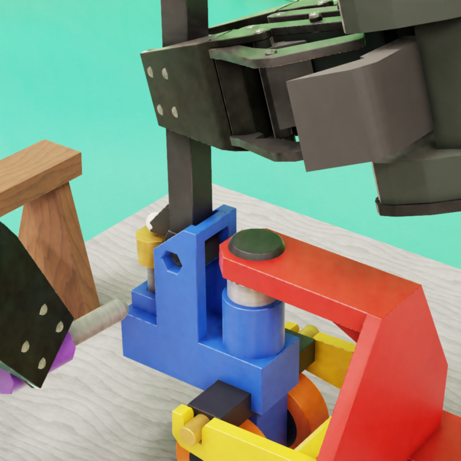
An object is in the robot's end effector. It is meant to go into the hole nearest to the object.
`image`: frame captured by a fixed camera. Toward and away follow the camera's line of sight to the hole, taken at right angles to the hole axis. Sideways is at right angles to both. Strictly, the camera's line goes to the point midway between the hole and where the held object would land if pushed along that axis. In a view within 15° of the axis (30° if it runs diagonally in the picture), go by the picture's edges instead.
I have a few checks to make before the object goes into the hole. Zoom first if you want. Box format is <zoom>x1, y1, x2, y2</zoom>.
<zoom>30, 220, 230, 420</zoom>
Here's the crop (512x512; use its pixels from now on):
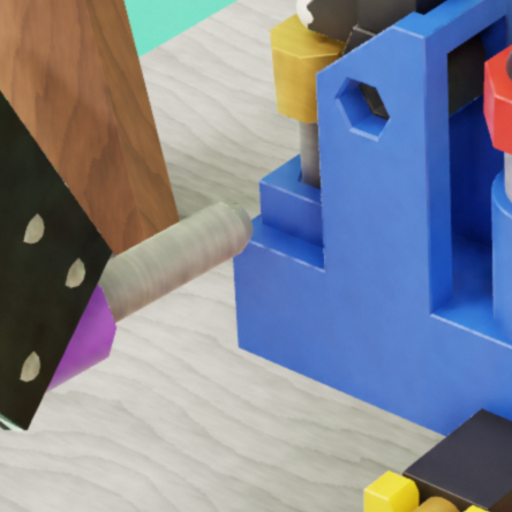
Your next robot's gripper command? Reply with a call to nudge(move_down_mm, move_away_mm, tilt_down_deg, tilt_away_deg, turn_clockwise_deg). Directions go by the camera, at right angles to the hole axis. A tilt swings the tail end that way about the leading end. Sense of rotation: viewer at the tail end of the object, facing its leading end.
nudge(-3.4, 1.0, 4, -2, 0)
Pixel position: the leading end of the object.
[238, 221]
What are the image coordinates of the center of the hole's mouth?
[362, 109]
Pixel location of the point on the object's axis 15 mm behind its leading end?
[161, 264]
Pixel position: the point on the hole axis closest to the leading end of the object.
[221, 204]
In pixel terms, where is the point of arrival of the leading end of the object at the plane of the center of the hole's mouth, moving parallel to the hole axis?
[379, 125]
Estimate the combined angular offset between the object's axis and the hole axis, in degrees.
5
